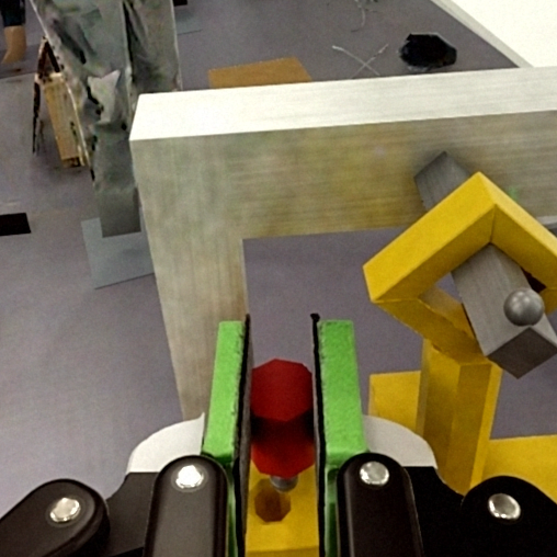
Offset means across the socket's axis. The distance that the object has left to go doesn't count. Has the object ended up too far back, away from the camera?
Yes
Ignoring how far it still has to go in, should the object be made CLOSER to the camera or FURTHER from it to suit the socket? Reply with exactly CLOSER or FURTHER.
CLOSER
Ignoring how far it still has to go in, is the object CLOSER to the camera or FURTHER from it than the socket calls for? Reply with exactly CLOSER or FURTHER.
FURTHER
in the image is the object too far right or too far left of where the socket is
too far right
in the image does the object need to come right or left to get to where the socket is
left
